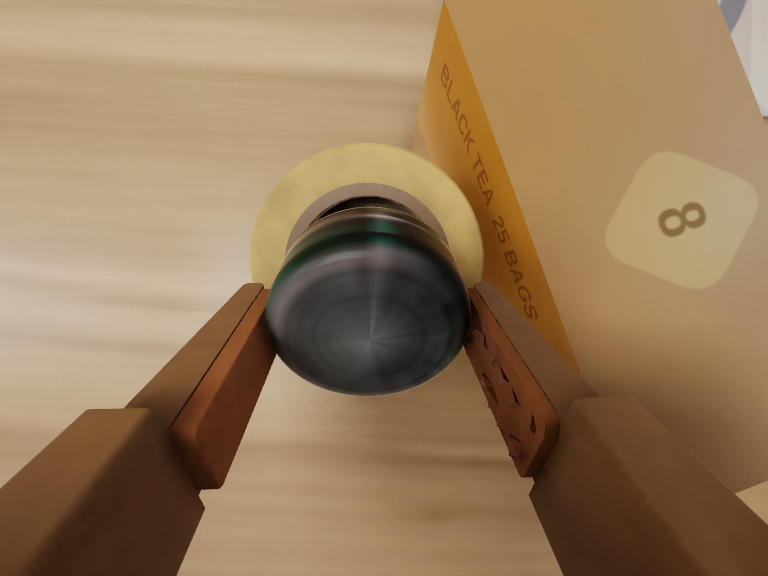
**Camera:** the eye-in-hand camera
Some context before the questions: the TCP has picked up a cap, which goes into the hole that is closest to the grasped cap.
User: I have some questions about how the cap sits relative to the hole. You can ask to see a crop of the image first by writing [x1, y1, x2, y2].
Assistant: [230, 170, 500, 440]
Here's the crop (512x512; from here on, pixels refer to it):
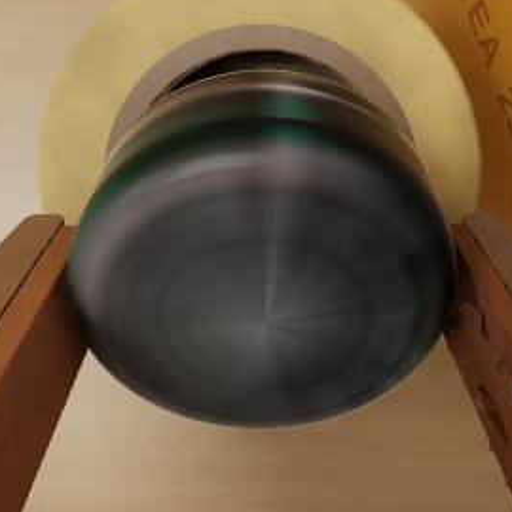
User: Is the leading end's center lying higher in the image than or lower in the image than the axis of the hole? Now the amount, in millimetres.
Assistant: Lower, 0.5 mm
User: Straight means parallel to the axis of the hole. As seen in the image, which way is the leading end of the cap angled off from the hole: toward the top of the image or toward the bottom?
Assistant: top
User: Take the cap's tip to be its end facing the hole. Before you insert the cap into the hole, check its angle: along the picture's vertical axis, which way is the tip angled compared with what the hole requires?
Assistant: Up
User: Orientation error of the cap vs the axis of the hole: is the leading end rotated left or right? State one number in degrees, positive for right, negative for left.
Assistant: 0
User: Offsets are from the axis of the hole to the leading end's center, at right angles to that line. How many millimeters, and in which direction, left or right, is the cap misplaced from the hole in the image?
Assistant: 0.6 mm, right
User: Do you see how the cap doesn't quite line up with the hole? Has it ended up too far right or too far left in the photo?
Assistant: It's ended up too far right.
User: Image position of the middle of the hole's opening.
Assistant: (263, 190)
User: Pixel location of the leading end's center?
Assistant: (266, 229)
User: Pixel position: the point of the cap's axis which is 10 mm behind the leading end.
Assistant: (267, 281)
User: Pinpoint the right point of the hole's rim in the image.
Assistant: (398, 189)
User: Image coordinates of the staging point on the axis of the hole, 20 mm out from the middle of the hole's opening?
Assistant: (262, 223)
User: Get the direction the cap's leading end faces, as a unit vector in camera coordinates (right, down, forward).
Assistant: [-0.04, -0.57, 0.82]
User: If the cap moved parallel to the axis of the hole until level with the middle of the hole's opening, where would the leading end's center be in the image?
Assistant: (267, 193)
